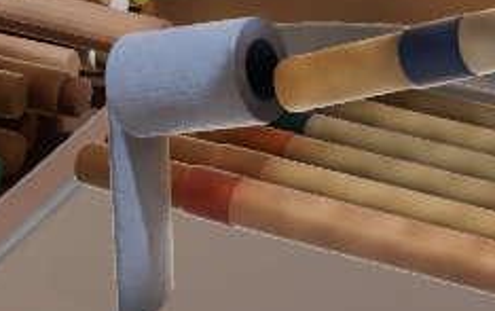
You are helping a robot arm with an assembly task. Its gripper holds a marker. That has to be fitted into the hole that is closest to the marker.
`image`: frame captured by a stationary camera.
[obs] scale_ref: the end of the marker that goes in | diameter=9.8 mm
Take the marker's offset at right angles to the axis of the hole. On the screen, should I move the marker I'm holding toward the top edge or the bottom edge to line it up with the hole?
top

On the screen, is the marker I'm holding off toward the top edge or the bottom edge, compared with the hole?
bottom

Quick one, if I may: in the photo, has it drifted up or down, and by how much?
Down, 3.5 mm

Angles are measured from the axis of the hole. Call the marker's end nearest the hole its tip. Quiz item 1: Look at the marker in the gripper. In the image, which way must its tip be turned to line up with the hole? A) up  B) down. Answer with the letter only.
A

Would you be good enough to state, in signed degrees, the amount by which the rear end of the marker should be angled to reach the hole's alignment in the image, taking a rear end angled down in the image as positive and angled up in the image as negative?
+5°

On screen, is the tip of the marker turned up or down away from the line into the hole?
down
